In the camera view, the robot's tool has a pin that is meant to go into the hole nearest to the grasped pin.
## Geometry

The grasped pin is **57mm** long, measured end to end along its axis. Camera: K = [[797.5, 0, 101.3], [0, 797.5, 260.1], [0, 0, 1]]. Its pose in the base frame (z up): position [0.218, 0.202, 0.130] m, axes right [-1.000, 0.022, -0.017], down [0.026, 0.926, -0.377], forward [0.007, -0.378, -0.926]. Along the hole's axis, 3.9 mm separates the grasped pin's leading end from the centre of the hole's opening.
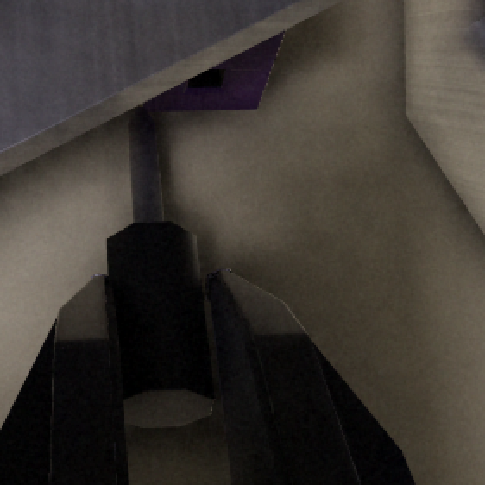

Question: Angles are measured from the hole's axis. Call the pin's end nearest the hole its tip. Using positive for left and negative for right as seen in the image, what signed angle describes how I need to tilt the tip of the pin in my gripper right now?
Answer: -2°
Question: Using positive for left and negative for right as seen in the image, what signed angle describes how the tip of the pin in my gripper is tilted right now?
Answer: 2°
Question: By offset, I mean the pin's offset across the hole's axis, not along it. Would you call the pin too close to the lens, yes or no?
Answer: No
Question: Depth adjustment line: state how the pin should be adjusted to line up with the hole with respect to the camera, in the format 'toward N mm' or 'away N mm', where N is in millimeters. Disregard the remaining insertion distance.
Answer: toward 1.4 mm
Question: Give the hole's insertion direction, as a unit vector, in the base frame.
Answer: [0.00, -1.00, 0.02]
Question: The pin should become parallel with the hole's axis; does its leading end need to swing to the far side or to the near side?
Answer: near side
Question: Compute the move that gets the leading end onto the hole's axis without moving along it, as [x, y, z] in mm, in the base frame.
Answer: [-11.9, 0.1, 2.7]
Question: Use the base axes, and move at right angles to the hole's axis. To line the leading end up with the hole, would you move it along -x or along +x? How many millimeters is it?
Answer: 11.9 mm -x
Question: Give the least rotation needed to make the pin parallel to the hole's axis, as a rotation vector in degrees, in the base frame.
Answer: [-11, 0, -1]
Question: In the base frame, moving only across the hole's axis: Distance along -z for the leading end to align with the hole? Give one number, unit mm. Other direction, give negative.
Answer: -2.7
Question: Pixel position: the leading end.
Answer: [139, 109]
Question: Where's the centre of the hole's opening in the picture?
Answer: [206, 80]
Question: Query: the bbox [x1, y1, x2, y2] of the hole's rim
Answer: [187, 69, 226, 91]
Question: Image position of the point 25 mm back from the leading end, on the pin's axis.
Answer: [148, 223]
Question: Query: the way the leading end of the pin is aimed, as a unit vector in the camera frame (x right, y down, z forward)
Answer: [-0.03, -0.84, 0.54]
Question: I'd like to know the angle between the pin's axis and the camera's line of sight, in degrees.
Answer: 47
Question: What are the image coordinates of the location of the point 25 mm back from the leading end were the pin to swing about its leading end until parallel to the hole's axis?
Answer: [145, 238]
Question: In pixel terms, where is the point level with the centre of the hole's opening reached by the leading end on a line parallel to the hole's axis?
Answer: [139, 90]
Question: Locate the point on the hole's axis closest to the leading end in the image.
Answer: [208, 99]
